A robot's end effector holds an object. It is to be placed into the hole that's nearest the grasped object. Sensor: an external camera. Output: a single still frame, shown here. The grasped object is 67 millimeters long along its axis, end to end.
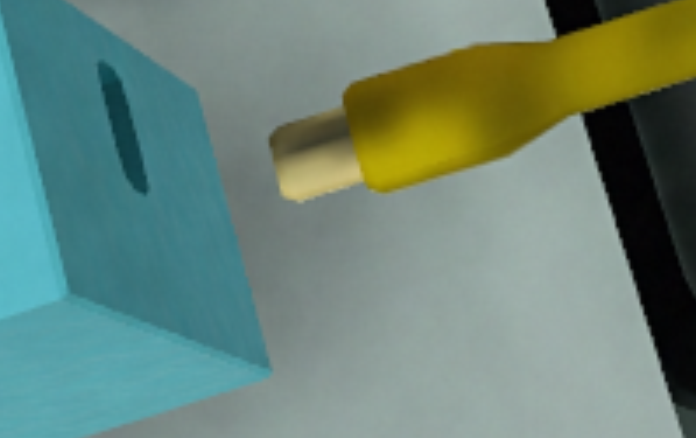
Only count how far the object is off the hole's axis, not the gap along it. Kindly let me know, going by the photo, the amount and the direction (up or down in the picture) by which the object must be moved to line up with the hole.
Up, 7.3 mm
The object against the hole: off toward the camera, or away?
toward the camera
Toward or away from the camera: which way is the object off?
Toward the camera
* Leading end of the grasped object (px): (277, 167)
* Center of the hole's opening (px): (123, 127)
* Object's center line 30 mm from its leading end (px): (629, 56)
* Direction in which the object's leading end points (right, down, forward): [-0.93, 0.30, 0.22]
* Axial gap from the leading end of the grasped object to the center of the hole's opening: 1.23 cm
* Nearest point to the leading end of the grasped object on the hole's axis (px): (258, 80)
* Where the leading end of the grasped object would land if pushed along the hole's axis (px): (139, 214)
